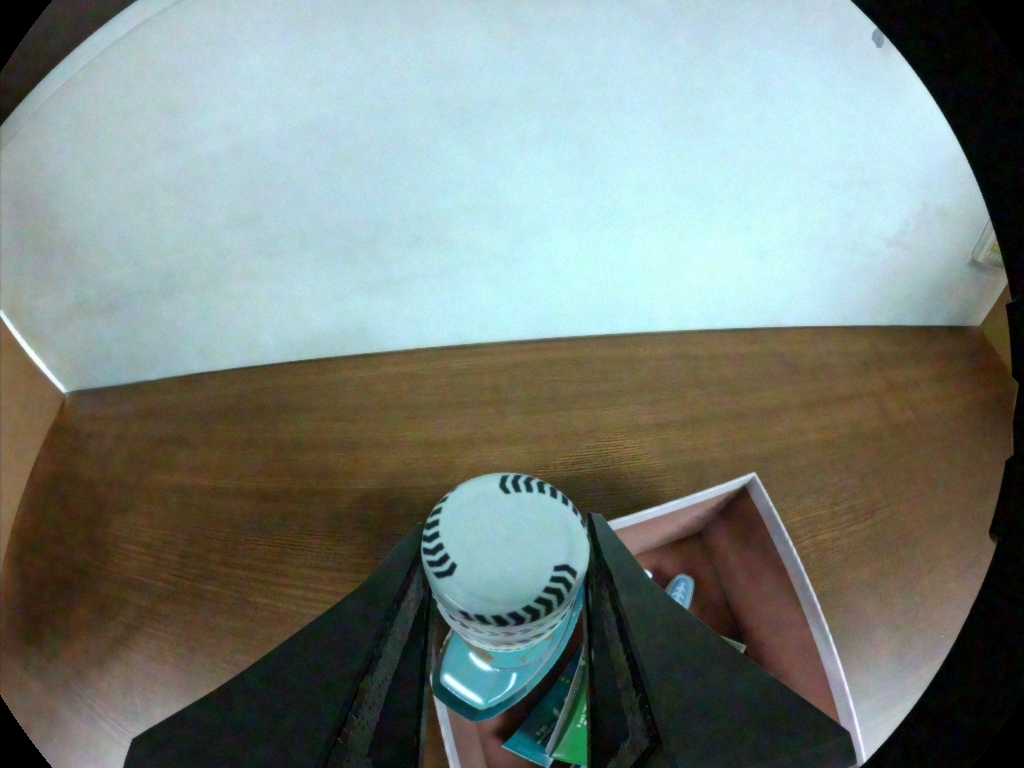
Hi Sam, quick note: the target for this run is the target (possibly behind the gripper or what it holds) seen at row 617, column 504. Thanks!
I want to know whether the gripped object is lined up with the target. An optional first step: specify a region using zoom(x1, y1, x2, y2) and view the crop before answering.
zoom(370, 490, 600, 720)
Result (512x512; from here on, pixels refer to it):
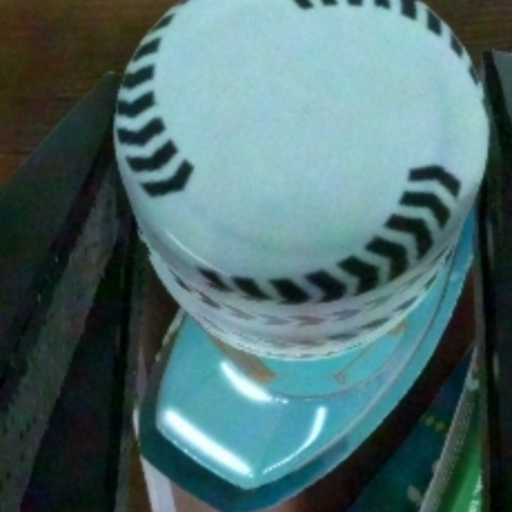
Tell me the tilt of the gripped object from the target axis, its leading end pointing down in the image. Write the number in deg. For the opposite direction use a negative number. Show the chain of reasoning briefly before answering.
Leading end at (297, 223)
30 mm back along its center line: (301, 129)
If it were straight, that would be at (275, 162)
The difference has a component of 33.2 px up in the image
At about 11.27 px/mm, that's 33.2 / 11.27 = 2.9 mm
Its rear end leans asin(2.9 / 30) = 6° that way, so its leading end points down in the image
Answer: 6
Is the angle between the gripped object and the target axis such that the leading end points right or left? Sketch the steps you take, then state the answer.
Leading end at (297, 223)
30 mm back along its center line: (301, 129)
If it were straight, that would be at (275, 162)
The difference has a component of 24.9 px right
At about 11.97 px/mm, that's 24.9 / 11.97 = 2.1 mm
Its rear end leans asin(2.1 / 30) = 4° that way, so its leading end points left
Answer: left
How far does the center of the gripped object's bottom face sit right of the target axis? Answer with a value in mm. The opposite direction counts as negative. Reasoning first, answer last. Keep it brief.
Leading end at (297, 223), target at (299, 283)
Gap along the axis ≈ 5.9 mm
Pushed straight on, it lands at (300, 232)
Its miss has a component of 0.8 px right
Scale that way ≈ 8.52 px/mm
Offset = 0.8 / 8.52 = 0.1 mm
Answer: 0.1
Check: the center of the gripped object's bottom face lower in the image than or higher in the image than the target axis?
higher
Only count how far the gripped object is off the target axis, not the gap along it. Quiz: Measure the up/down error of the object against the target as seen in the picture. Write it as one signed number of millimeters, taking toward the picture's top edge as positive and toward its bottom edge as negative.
+6.4 mm
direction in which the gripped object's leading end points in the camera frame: [-0.03, 0.70, 0.72]
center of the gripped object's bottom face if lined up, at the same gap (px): (296, 278)
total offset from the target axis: 6.4 mm
